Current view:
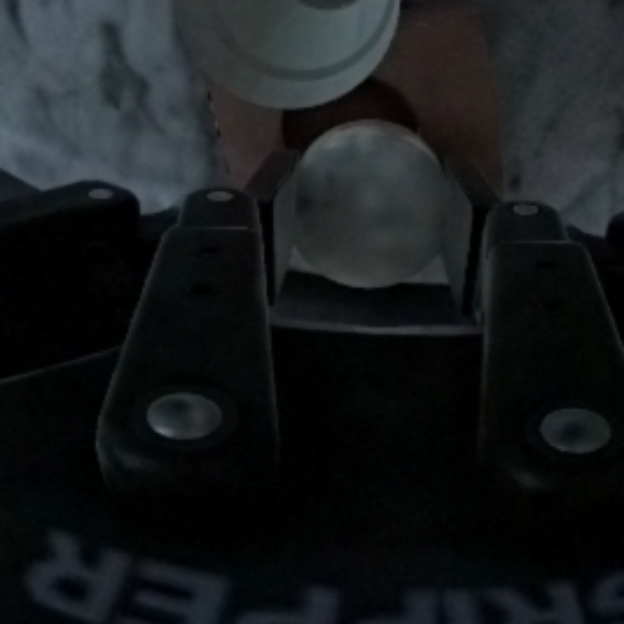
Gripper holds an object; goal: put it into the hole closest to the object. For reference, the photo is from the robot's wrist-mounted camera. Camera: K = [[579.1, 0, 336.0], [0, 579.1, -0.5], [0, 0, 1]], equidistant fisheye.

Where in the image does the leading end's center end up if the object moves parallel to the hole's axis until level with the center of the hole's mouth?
(369, 172)
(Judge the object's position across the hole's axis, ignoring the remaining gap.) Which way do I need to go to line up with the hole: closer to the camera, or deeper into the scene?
Closer to the camera.
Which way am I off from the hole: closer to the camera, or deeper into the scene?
Deeper into the scene.
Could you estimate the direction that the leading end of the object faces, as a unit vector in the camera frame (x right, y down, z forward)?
[0.06, 0.00, 1.00]
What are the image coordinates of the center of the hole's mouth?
(347, 141)
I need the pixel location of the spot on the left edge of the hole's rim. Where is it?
(275, 135)
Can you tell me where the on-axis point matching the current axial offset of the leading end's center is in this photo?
(345, 160)
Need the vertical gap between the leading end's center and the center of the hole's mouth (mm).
12 mm
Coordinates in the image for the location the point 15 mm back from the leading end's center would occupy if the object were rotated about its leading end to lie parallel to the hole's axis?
(368, 223)
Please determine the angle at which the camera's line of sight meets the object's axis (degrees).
19.0°
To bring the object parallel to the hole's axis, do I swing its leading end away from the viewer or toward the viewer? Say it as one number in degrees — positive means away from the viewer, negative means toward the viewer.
-8.4
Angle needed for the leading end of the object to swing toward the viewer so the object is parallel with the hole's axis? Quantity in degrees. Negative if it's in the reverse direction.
8.4
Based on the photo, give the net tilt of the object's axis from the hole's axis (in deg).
8.4°
